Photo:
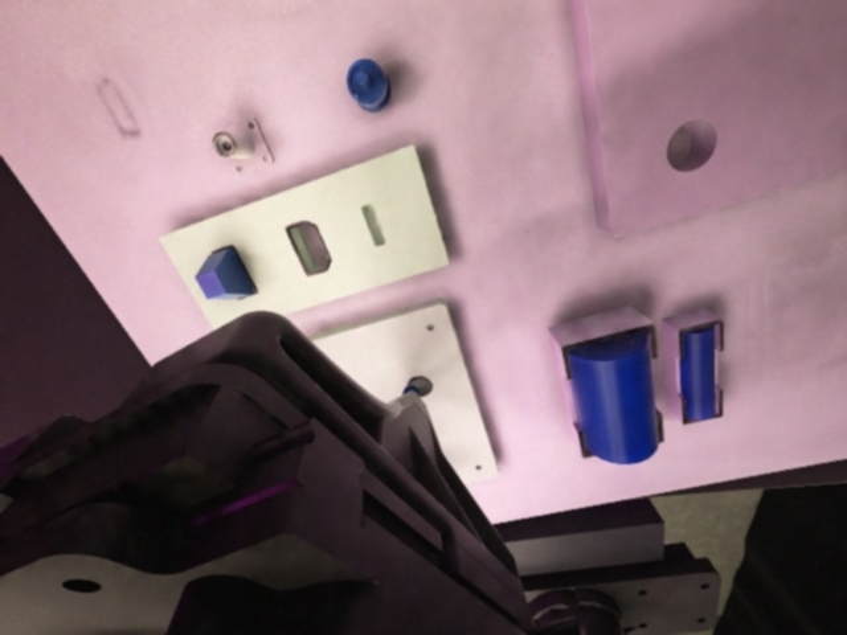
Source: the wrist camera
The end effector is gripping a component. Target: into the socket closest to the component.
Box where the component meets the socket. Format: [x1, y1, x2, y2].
[370, 340, 510, 480]
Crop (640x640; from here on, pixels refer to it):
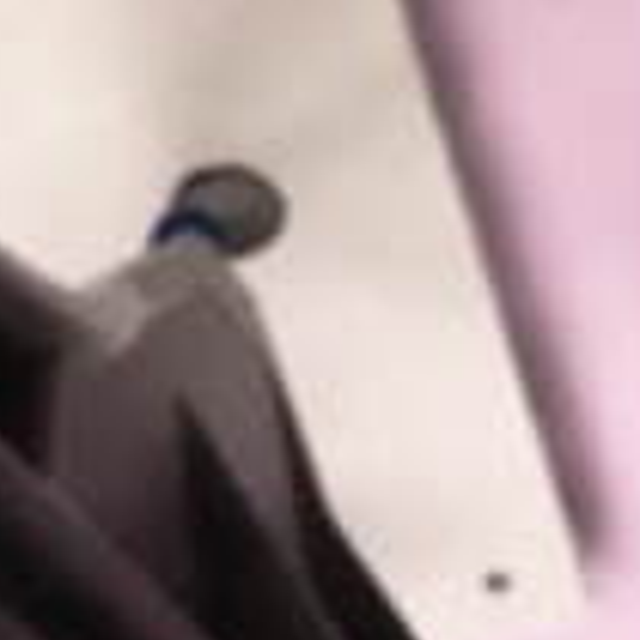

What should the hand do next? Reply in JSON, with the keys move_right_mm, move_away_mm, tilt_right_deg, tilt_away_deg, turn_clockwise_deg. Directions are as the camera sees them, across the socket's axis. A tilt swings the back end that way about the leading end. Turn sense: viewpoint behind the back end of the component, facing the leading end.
{"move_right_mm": 4.0, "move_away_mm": -2.7, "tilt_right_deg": 5, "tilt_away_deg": 8, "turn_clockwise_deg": 0}

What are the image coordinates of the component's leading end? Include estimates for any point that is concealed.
(187, 239)

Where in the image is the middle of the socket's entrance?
(227, 212)

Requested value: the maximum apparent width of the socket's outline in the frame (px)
83 px

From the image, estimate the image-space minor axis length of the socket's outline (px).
69 px

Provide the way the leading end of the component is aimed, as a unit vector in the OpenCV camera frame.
[0.10, -0.25, 0.96]

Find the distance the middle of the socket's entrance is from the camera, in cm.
17.7 cm

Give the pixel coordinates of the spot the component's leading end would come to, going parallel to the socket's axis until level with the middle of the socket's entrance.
(188, 229)
